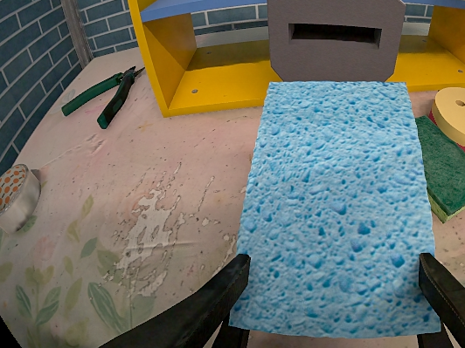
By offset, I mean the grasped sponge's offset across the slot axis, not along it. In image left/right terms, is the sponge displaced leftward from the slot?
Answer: No
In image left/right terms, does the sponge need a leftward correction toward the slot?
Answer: Yes
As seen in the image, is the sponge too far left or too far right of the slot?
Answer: Too far right
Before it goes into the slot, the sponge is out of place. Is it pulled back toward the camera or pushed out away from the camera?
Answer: Pulled back
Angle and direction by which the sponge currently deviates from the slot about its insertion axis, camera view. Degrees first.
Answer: 4° counterclockwise
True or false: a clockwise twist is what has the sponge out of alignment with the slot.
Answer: False
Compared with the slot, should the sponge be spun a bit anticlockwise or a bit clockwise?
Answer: clockwise
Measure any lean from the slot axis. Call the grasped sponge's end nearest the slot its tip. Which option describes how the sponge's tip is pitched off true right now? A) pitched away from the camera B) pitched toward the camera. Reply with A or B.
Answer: B
